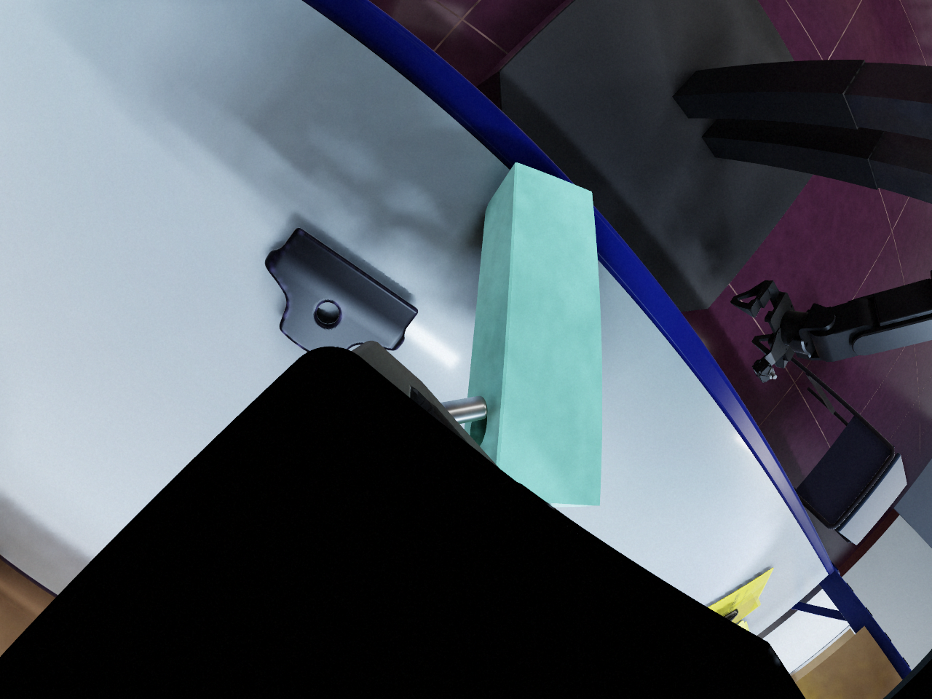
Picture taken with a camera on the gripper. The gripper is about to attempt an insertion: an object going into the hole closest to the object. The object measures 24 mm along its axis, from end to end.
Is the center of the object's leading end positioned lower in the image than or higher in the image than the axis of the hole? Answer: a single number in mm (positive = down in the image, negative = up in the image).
-4.3
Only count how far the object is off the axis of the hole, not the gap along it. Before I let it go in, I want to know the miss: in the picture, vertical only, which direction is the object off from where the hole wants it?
Up
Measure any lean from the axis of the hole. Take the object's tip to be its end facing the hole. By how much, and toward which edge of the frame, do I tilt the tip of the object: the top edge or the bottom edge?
20° toward the bottom edge
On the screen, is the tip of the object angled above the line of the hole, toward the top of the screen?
Yes
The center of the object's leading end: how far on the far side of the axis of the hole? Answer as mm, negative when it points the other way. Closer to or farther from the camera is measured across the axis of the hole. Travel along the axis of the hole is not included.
-4.9
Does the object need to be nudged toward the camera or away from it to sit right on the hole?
Away from it
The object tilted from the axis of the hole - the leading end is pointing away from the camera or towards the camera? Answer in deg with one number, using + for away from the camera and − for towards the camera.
2
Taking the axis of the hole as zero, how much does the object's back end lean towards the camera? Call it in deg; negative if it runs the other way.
2
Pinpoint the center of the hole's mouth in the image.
(478, 426)
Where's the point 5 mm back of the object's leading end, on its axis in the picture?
(461, 411)
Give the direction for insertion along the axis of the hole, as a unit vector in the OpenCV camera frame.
[0.94, 0.21, 0.28]
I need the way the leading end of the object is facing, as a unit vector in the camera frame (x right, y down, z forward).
[0.93, -0.13, 0.34]
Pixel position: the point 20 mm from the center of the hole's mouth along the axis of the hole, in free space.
(386, 410)
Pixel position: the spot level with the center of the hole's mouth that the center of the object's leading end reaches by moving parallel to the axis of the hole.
(489, 407)
